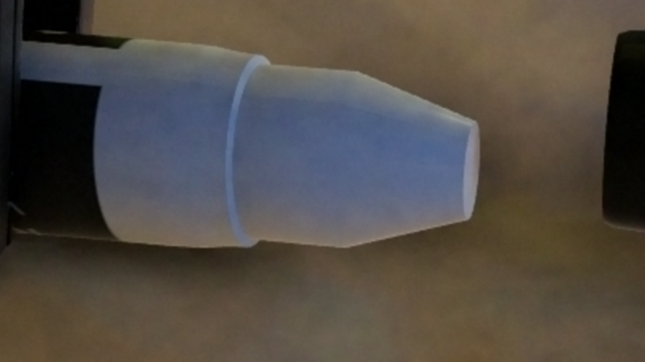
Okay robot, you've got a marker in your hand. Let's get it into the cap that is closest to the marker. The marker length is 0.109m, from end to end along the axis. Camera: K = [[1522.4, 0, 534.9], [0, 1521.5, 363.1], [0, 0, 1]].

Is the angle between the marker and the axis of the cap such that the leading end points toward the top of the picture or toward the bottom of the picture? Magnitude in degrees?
Down, 0.6°
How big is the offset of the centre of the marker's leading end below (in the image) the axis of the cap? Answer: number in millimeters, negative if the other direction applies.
4.2
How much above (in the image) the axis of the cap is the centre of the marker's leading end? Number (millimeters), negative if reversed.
-4.2
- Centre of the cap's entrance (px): (612, 128)
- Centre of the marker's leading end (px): (471, 170)
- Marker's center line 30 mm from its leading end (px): (117, 139)
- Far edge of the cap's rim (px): (617, 130)
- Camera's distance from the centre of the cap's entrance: 12.6 cm
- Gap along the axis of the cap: 11.0 mm
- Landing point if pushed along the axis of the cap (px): (606, 180)
